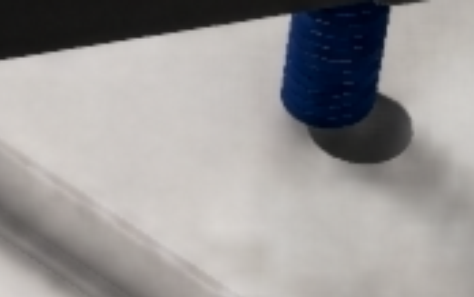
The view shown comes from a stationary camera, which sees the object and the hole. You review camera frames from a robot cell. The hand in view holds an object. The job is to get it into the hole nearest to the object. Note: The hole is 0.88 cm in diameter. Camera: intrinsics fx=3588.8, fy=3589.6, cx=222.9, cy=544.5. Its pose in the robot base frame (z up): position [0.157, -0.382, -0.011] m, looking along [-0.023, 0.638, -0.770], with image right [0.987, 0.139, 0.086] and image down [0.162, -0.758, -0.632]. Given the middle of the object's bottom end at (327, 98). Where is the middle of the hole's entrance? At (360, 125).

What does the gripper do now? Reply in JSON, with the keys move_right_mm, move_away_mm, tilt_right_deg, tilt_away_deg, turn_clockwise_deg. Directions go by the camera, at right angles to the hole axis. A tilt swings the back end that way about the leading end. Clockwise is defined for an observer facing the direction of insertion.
{"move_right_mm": 3.1, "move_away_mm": -2.1, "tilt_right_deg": 0, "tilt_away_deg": 0, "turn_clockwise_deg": 0}

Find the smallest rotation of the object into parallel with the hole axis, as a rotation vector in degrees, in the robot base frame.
[0, 0, 0]

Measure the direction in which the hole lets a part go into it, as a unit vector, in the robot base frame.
[0.00, 0.00, -1.00]
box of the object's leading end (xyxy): [280, 66, 374, 131]
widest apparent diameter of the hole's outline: 104 px
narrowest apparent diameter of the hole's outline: 71 px
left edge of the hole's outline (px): (308, 117)
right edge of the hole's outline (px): (412, 133)
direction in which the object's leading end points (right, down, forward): [-0.09, 0.63, 0.77]
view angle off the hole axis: 47 deg
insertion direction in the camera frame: [-0.09, 0.63, 0.77]

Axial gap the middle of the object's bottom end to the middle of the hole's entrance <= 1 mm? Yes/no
yes
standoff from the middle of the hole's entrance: 0.5 mm
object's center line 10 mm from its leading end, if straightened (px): (340, 10)
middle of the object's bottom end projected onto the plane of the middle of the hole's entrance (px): (327, 102)
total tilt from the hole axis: 0 deg
